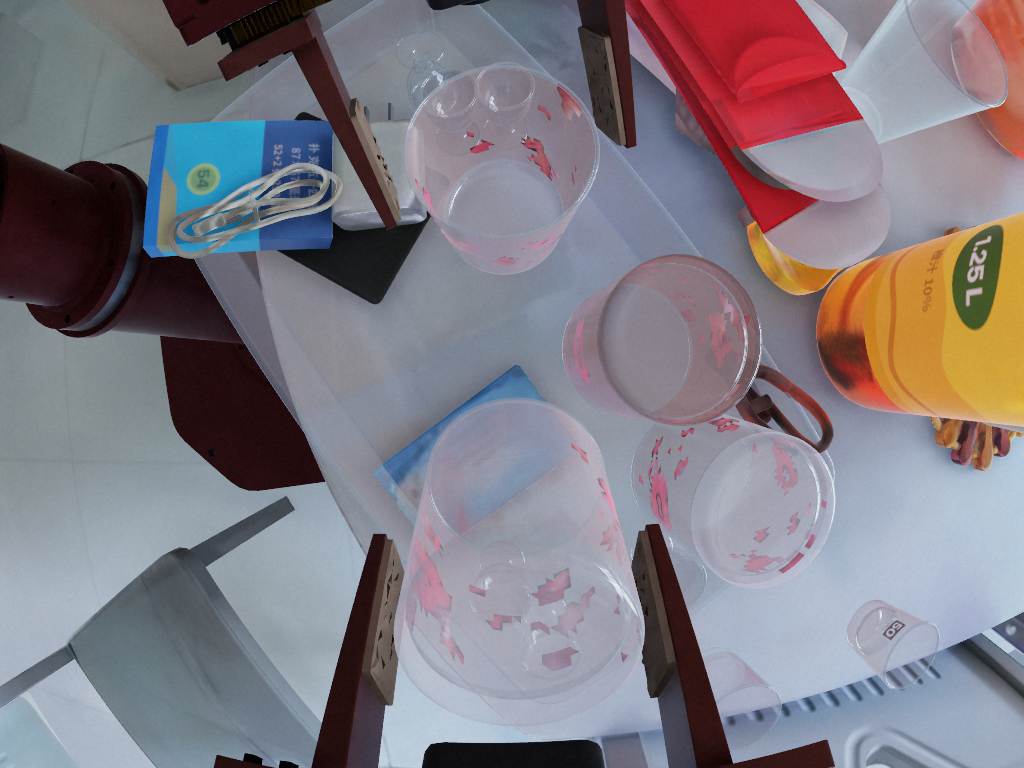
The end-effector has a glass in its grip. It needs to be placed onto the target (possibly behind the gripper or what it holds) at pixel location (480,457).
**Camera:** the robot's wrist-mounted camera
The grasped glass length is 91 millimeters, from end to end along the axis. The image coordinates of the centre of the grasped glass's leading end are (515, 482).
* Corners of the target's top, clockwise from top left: (381, 464), (517, 362), (582, 448), (445, 547)
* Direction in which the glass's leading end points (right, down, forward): [-0.01, -0.27, 0.96]
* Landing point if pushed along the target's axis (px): (514, 457)
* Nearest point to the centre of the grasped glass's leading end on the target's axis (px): (471, 483)
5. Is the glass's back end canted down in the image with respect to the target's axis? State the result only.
Yes
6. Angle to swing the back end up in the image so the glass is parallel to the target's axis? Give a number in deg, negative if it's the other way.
15
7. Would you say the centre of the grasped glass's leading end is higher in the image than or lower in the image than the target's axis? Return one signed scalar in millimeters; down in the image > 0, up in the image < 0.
0
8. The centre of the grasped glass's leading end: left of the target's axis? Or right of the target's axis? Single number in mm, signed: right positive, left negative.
17
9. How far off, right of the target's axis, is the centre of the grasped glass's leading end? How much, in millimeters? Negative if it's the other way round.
17
